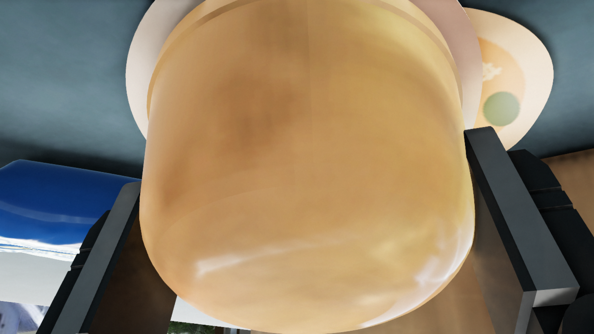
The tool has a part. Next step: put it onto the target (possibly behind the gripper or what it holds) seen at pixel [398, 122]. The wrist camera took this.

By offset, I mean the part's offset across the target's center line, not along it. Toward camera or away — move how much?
21.9 mm away from the camera.
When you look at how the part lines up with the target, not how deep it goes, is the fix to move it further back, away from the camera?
Yes
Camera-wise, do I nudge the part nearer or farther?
farther
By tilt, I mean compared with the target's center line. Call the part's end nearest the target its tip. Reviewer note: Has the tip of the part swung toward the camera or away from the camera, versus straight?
The tip has swung 11.3° away from the camera.
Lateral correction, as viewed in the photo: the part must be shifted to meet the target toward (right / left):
Right
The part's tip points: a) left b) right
a
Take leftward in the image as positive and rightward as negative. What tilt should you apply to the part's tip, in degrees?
-1.9°
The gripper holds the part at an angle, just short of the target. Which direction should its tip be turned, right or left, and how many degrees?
Right, 1.9 degrees
